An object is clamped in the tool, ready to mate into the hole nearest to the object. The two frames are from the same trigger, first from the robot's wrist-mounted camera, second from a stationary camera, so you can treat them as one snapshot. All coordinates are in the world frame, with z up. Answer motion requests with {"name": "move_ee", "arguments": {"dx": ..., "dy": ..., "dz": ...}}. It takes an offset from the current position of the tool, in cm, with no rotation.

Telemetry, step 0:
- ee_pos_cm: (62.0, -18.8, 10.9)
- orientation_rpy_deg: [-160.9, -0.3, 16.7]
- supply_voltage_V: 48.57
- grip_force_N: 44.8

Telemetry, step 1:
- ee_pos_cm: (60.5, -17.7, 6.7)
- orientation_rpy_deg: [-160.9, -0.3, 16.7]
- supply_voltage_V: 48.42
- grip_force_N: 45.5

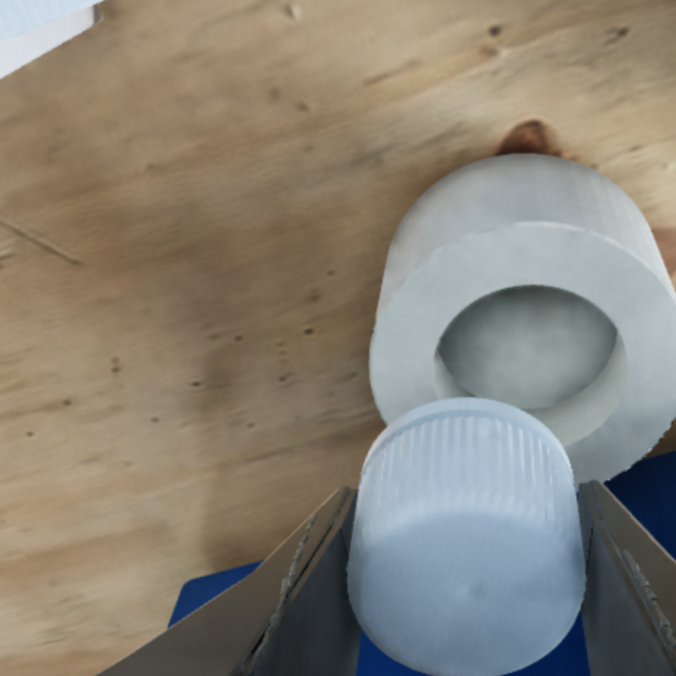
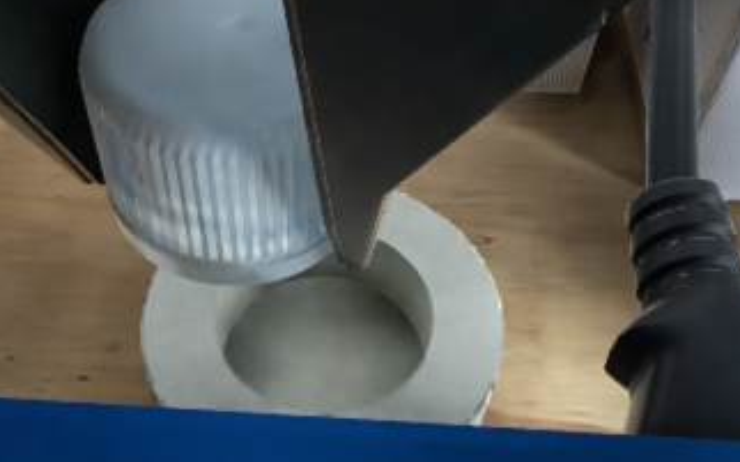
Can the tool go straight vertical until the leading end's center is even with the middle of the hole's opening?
{"name": "move_ee", "arguments": {"dx": 0.0, "dy": 0.0, "dz": -2.9}}
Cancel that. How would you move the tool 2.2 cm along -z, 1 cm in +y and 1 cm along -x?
{"name": "move_ee", "arguments": {"dx": -1.0, "dy": 1.0, "dz": -2.2}}
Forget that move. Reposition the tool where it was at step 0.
{"name": "move_ee", "arguments": {"dx": 1.5, "dy": -1.1, "dz": 4.2}}
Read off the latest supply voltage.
48.42 V
